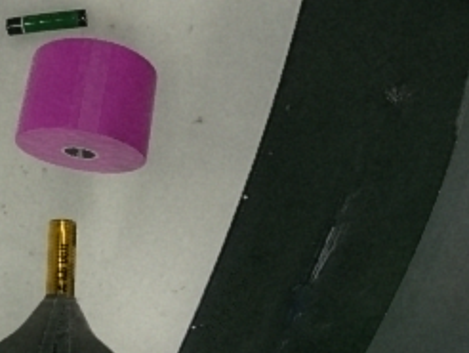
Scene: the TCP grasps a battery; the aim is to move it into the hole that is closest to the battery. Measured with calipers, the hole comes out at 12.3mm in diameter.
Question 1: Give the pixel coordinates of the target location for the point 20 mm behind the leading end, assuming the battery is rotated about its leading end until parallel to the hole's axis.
(52, 276)
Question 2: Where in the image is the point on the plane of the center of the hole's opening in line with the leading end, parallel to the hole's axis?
(76, 145)
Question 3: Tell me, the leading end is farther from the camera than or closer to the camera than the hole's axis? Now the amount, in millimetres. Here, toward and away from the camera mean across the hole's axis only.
Unclear from this view: somewhere between 13.0 mm closer and 2.0 mm closer. I'd look again from closer, or from another side.
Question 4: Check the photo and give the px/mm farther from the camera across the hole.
0.8
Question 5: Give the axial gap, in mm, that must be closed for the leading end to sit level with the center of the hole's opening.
28.9 mm
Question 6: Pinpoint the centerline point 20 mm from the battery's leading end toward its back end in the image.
(60, 277)
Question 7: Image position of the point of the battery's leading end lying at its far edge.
(62, 224)
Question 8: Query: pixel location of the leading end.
(62, 221)
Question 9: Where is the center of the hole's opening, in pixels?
(79, 153)
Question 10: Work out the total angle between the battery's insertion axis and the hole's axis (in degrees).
8°
